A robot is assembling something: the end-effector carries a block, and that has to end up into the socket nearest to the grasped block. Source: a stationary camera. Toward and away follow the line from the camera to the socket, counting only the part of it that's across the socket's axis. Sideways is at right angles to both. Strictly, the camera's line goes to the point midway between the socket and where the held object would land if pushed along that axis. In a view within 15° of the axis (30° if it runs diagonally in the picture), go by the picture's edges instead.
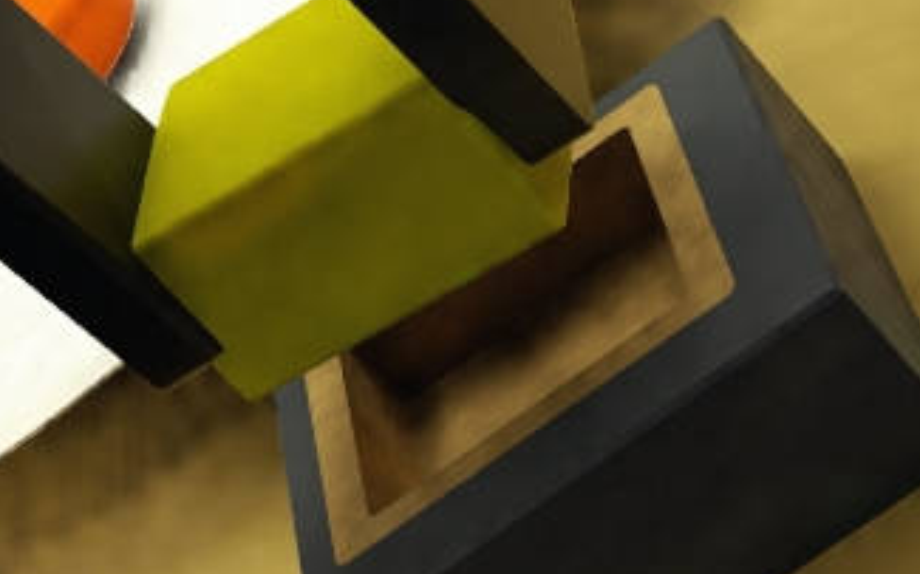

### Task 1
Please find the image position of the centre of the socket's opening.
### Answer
(502, 315)

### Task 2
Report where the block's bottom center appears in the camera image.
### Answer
(422, 226)

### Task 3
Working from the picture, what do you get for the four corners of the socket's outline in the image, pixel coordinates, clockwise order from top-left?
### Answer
(334, 333), (627, 123), (690, 294), (369, 520)

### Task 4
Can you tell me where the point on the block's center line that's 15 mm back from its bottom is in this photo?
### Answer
(308, 97)

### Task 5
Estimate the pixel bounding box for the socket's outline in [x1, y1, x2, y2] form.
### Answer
[334, 123, 690, 520]

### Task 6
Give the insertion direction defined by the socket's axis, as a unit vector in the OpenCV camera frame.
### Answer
[0.57, 0.64, 0.52]

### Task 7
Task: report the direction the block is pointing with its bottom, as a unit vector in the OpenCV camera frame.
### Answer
[0.58, 0.70, 0.43]

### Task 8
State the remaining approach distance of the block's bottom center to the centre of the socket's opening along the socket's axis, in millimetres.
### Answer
11.2 mm

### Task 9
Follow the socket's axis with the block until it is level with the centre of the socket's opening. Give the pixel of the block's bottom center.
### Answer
(503, 310)

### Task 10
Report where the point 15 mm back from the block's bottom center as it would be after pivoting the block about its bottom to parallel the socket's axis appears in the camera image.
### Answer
(307, 108)

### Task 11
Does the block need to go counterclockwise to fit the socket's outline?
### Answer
Yes

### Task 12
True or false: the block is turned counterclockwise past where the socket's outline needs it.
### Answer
False

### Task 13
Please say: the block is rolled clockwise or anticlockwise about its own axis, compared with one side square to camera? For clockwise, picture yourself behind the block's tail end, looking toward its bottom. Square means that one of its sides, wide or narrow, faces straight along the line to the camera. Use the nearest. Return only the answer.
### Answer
clockwise

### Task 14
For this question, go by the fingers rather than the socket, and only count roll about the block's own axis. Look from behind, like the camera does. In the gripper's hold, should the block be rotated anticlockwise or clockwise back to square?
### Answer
It should be rotated anticlockwise by 5 degrees.

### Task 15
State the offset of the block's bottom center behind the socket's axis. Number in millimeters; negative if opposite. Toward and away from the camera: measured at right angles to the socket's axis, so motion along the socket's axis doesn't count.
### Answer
0.4

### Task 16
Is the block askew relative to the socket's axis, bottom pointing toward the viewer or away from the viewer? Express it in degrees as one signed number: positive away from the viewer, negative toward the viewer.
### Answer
-5

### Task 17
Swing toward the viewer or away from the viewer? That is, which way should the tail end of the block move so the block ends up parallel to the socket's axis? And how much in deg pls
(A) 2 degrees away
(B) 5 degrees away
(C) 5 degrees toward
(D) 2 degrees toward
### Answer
C

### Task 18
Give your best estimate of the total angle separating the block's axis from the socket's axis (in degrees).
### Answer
6 degrees
